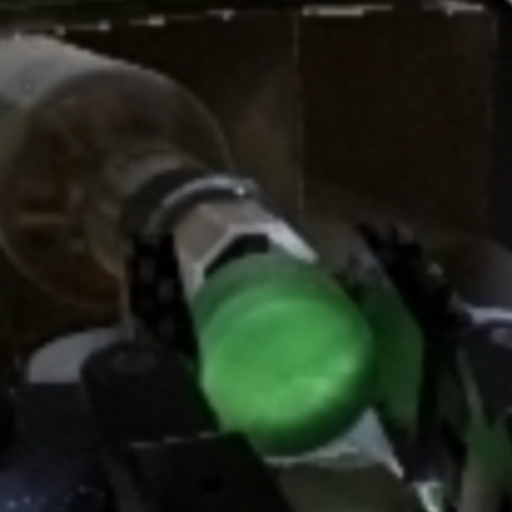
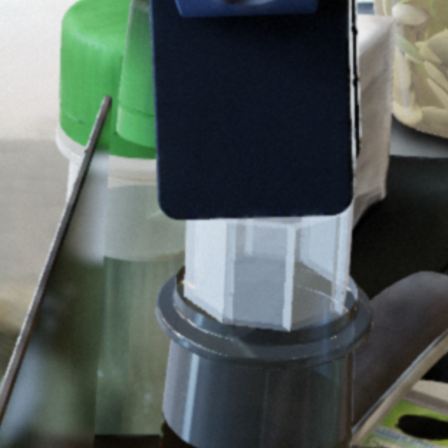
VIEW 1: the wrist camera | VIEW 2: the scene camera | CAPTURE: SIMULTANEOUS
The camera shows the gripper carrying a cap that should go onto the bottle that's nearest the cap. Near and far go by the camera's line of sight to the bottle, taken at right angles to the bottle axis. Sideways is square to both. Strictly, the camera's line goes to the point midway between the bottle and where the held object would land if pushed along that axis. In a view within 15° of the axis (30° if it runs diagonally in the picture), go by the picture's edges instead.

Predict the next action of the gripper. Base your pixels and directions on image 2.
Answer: Swing the cap's rear end 3.4° left and 14.8° towards the camera, pivoting on its leading end. Move the cap 5.9 mm right and 1.1 mm towards the camera. Then guide it straight on.
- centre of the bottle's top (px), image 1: (255,287)
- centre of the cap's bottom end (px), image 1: (266,339)
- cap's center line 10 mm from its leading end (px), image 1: (278,362)
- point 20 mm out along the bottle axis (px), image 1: (316,332)
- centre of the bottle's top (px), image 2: (271,191)
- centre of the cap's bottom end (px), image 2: (223,142)
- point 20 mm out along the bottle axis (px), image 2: (279,35)
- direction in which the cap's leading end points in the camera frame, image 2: [-0.10, 0.98, 0.17]
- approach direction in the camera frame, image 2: [-0.04, 0.91, 0.41]
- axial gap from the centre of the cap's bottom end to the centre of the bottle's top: 5.6 mm
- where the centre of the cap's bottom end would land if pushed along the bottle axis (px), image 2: (222,184)
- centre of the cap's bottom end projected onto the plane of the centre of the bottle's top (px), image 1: (250,326)
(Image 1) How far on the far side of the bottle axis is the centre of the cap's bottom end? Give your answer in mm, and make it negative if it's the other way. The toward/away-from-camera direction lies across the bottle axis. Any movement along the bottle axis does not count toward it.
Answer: 3.4
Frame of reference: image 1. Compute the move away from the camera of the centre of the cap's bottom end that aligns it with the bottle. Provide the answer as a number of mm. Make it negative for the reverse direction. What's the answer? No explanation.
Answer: -3.4
